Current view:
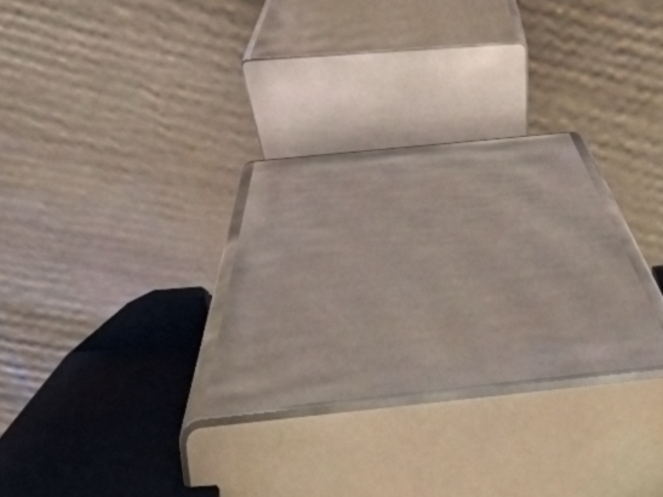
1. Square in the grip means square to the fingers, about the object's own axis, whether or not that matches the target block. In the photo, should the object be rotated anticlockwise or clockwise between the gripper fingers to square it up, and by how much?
It should be rotated 2° clockwise between the fingers.

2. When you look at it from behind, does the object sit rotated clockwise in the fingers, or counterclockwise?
counterclockwise

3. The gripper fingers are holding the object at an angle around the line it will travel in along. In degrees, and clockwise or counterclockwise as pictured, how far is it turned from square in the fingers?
2 degrees, counterclockwise

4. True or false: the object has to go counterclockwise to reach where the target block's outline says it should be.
False.

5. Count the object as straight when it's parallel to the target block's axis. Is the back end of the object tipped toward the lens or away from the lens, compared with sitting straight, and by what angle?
Toward the lens, 8°

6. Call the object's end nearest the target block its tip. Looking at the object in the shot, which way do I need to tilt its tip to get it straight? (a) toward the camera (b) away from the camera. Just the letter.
a

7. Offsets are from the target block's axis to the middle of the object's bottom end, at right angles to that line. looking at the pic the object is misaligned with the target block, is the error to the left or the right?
to the right

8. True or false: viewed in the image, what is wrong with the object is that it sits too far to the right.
True
